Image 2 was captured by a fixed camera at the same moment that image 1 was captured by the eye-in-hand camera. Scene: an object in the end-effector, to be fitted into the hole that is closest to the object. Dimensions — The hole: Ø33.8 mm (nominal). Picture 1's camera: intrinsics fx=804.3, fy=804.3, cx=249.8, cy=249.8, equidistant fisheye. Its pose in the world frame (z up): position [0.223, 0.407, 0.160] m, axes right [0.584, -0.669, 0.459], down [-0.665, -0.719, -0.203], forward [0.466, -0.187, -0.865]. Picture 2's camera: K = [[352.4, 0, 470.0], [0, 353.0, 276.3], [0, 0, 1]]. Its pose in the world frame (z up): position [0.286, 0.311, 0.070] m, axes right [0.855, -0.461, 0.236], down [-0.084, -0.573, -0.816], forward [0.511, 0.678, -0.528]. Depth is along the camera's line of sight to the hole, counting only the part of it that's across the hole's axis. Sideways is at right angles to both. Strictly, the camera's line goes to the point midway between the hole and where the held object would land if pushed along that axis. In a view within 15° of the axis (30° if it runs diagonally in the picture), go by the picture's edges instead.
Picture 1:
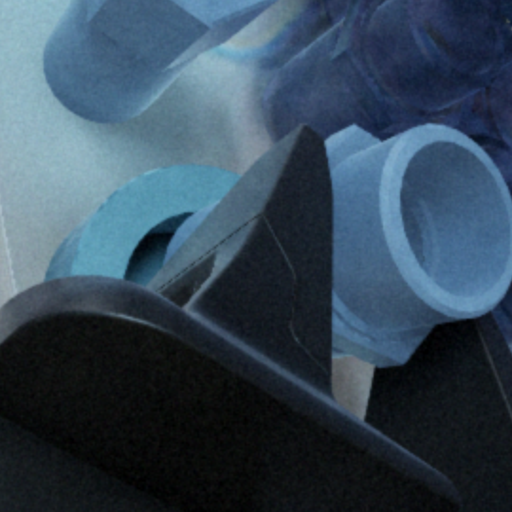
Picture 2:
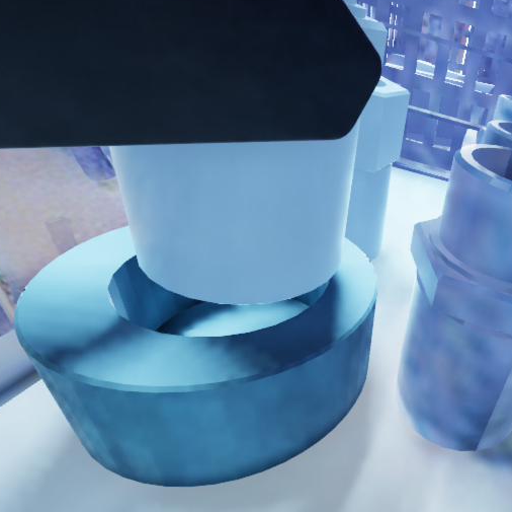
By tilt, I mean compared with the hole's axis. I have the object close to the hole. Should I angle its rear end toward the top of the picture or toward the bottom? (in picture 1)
Top

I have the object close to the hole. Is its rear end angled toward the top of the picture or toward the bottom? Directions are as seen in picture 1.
Bottom

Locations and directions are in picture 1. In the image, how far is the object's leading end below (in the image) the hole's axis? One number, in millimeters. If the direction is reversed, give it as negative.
-0.5

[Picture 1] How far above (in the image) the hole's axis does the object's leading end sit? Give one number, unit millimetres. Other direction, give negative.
0.5

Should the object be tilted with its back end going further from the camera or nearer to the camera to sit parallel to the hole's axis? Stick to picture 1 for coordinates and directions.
Nearer

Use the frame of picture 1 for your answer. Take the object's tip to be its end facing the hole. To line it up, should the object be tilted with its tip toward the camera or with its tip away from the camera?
Tilt it 4° with its tip away from the camera.

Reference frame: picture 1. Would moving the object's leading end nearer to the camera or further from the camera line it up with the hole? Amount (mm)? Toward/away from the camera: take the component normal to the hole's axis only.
Nearer, 3.5 mm

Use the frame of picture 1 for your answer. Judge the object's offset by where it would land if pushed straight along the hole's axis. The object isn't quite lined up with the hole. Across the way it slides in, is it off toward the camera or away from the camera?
away
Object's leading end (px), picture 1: (236, 286)
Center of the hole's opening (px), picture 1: (208, 299)
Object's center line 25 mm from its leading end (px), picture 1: (317, 261)
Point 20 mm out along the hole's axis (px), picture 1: (258, 281)
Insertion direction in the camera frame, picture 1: [-0.46, 0.20, 0.86]
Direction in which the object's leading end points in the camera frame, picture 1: [-0.53, 0.19, 0.83]
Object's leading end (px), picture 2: (251, 250)
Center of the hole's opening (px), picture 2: (233, 273)
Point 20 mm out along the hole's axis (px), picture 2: (218, 169)
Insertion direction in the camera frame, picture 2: [-0.24, 0.82, 0.53]
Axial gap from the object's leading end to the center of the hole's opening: 5.5 mm
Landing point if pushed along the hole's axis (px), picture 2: (254, 275)
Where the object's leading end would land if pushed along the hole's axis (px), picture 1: (223, 291)

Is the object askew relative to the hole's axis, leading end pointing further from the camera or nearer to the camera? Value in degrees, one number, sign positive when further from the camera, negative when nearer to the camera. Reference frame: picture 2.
4
